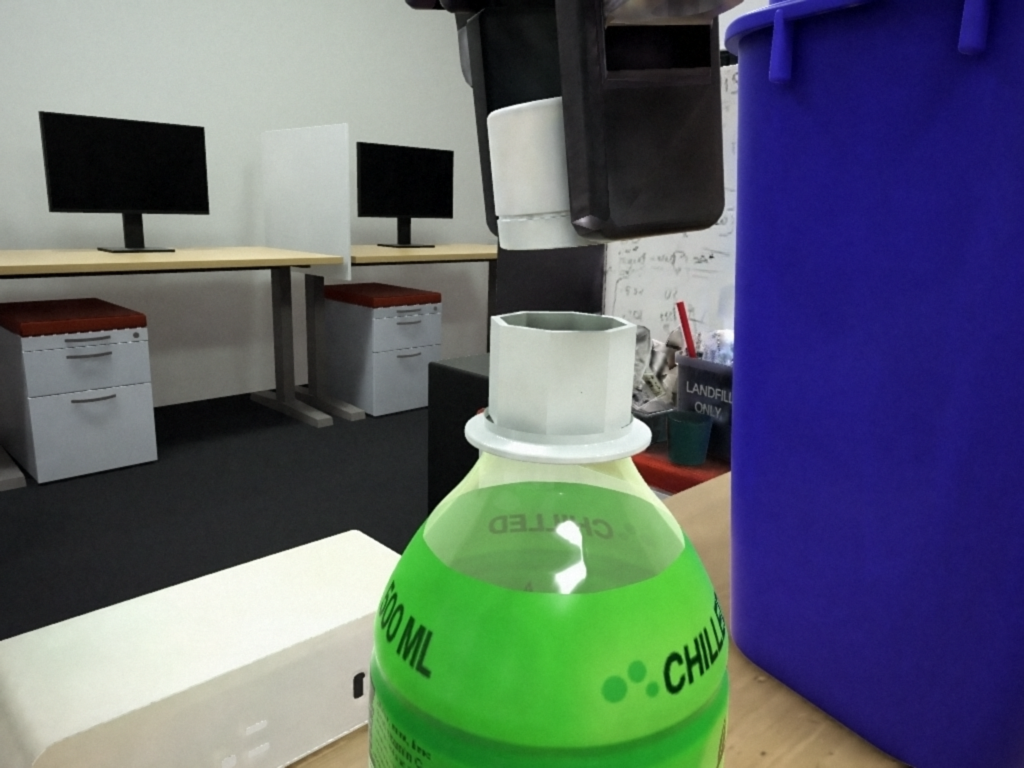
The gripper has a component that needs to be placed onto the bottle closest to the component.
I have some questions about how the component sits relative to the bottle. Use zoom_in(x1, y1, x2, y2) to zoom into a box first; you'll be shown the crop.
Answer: zoom_in(490, 160, 810, 480)
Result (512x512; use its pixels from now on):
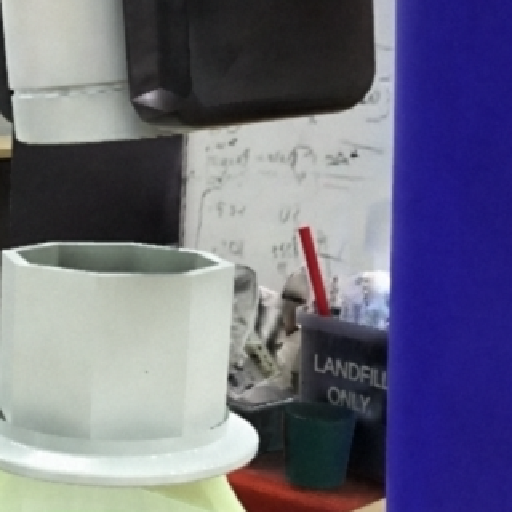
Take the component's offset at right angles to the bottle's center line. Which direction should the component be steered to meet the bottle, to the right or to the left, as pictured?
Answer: It should be steered to the left.
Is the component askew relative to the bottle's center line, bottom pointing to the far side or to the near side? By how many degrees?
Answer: Far side, 2.2 degrees
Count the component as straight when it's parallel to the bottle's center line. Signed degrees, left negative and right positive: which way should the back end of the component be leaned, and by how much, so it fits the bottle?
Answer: +7.7°
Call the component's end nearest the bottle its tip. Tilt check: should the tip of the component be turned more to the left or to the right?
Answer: left
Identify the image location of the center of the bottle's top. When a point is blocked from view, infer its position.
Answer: (116, 257)
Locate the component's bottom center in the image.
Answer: (161, 124)
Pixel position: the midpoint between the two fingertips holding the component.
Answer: (164, 120)
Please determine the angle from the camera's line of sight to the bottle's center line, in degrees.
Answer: 81.7 degrees
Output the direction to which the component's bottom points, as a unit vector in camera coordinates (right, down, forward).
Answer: [0.11, 0.96, 0.25]
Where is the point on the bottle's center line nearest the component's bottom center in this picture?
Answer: (122, 123)
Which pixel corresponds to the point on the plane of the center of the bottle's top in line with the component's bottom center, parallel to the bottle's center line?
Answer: (154, 260)
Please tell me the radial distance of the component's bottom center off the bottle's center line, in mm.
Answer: 4.1 mm
